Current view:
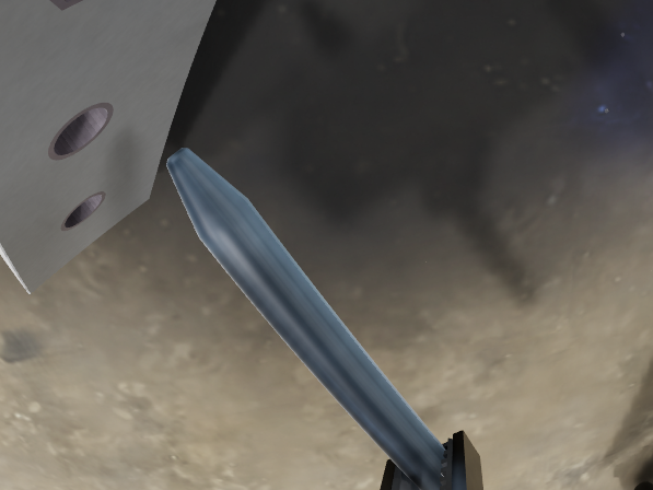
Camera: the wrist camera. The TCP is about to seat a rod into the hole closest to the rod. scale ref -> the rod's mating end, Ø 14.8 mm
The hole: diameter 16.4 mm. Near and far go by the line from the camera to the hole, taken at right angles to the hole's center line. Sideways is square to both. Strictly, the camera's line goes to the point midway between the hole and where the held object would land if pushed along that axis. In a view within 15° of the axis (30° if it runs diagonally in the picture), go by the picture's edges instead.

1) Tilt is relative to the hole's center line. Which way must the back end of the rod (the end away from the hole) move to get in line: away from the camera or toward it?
Toward it
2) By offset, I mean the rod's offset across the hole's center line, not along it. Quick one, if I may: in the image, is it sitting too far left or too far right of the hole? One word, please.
right
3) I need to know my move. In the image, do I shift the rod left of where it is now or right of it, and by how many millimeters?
Left of it, 14.5 mm
